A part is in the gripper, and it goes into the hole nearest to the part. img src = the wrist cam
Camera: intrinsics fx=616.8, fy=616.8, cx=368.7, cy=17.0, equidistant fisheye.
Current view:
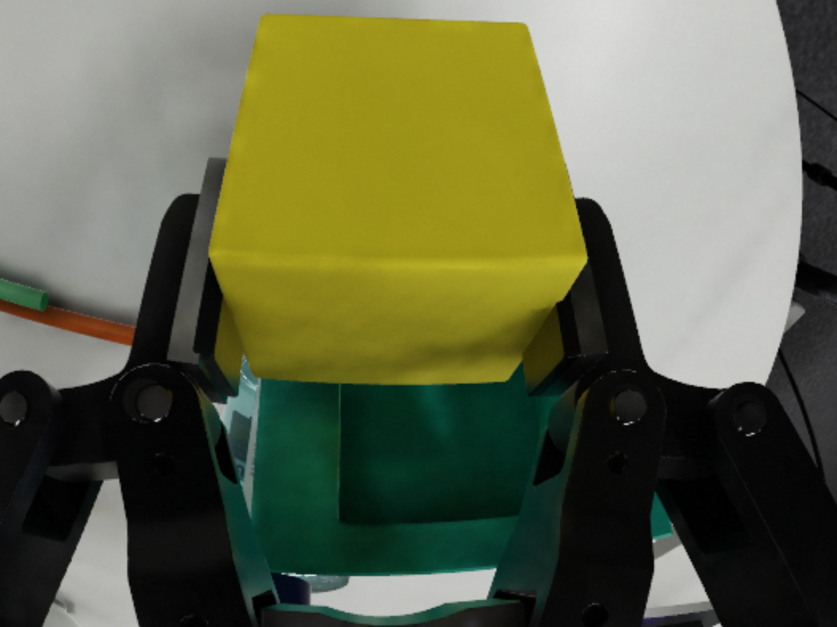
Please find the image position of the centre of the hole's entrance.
(461, 404)
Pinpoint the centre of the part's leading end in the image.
(381, 274)
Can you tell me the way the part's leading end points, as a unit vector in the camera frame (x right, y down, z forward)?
[-0.03, 0.79, 0.62]
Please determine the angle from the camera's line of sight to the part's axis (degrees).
28°
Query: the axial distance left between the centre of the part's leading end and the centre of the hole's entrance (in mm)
11.2 mm
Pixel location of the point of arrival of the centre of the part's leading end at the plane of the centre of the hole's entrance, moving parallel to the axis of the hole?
(379, 296)
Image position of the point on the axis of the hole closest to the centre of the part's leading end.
(470, 390)
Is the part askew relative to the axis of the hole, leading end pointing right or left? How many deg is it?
0°
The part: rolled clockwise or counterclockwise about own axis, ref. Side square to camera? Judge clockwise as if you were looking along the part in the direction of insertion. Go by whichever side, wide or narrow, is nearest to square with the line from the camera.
counterclockwise
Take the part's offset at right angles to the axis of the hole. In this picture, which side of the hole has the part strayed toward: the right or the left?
It has strayed toward the left.
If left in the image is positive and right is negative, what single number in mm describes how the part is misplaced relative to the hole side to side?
+24.1 mm
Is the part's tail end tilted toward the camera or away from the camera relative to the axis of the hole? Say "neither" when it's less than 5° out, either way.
neither
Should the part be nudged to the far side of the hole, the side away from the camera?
No
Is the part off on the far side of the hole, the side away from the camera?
Yes
